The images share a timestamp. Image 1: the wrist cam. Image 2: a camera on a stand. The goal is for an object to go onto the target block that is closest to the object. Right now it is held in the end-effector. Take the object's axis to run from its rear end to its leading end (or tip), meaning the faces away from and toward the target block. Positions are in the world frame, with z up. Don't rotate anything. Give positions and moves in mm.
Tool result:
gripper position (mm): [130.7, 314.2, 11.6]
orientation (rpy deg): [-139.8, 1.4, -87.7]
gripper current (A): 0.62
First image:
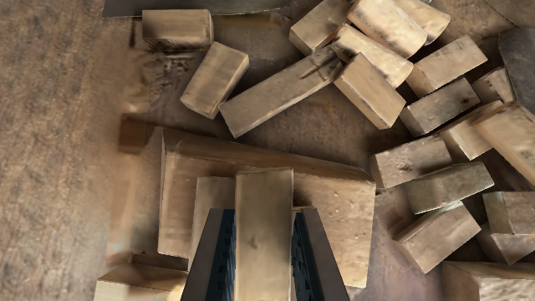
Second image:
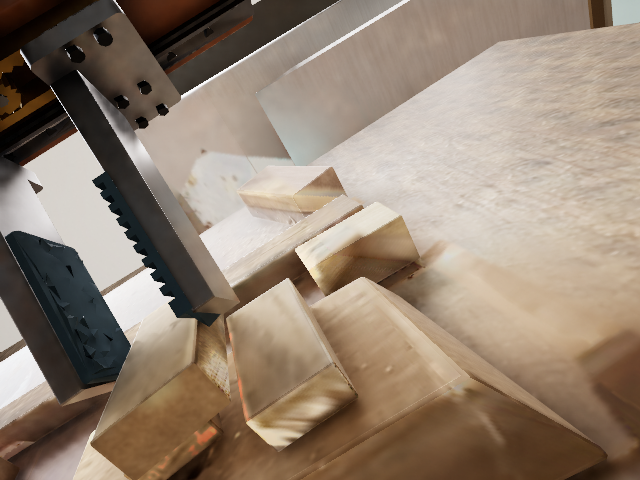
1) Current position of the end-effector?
[130.7, 314.2, 11.6]

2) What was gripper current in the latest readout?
0.62 A

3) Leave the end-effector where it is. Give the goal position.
[130.7, 314.2, 11.6]
